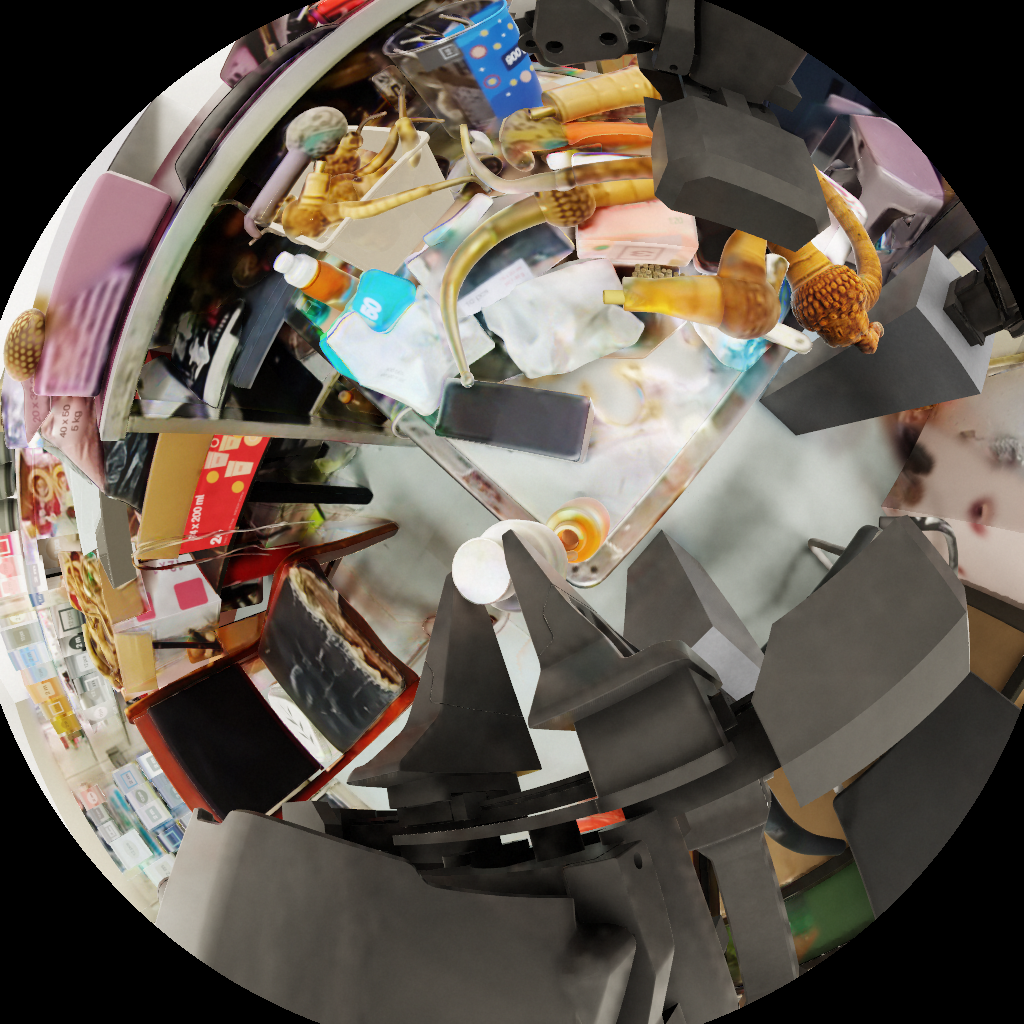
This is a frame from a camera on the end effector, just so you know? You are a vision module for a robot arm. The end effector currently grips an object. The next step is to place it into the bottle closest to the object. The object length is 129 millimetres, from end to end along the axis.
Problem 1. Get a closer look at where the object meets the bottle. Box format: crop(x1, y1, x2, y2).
crop(510, 510, 610, 610)
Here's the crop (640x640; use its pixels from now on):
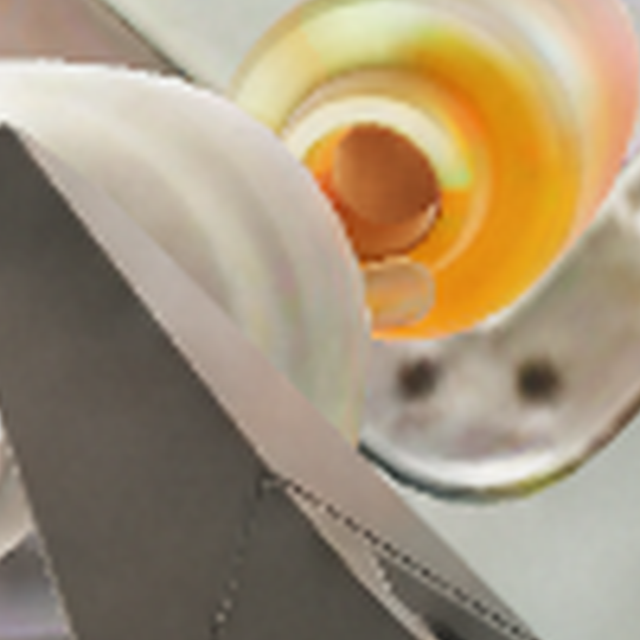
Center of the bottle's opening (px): (366, 192)
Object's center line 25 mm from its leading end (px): (338, 301)
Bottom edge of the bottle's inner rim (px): (364, 263)
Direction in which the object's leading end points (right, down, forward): [0.40, 0.07, 0.91]
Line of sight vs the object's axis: 14°
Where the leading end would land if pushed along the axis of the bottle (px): (411, 282)
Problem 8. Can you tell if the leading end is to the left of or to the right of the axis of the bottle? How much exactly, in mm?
Right, 5.0 mm
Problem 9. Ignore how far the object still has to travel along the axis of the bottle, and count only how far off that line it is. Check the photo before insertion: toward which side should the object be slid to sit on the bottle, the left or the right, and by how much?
The left, 5.0 mm
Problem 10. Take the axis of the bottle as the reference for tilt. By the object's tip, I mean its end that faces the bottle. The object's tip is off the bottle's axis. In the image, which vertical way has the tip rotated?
Down
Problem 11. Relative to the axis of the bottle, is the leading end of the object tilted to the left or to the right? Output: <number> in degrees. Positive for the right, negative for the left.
6
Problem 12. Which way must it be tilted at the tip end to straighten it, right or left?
left
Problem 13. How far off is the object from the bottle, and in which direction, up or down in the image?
9.1 mm down
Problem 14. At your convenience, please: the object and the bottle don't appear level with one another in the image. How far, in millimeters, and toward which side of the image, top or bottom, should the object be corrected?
Toward the top, 9.1 mm
